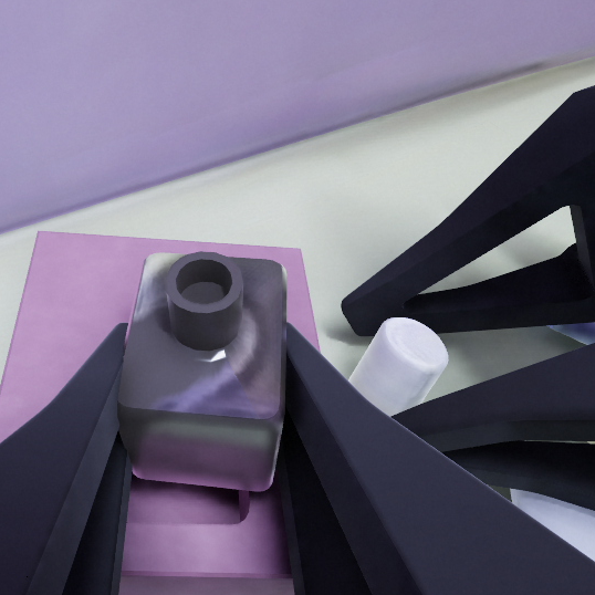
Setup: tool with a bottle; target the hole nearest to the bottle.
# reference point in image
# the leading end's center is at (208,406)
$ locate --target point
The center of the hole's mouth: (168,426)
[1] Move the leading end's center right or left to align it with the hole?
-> left

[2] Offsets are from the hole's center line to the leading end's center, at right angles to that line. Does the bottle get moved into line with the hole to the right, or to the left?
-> left

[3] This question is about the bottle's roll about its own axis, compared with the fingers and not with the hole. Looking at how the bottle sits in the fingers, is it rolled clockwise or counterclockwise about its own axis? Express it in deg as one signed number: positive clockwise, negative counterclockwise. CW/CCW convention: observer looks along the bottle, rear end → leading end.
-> 7

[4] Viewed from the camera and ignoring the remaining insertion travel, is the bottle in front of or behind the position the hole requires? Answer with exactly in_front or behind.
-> behind

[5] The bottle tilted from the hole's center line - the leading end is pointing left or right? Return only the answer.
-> right

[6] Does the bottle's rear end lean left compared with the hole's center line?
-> yes

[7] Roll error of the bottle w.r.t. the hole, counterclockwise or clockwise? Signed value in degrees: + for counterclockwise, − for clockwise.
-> -7

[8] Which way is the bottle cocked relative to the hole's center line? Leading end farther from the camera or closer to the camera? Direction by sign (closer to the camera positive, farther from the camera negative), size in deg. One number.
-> -4

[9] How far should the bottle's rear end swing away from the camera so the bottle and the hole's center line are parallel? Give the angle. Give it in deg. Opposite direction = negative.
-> 4
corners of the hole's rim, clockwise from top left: (99,344), (238,351), (252,526), (78,521)
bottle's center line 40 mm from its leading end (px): (212,286)
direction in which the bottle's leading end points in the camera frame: [0.00, 0.68, 0.73]
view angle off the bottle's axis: 26°
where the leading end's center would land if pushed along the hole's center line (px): (206,414)
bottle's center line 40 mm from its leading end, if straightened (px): (241,277)
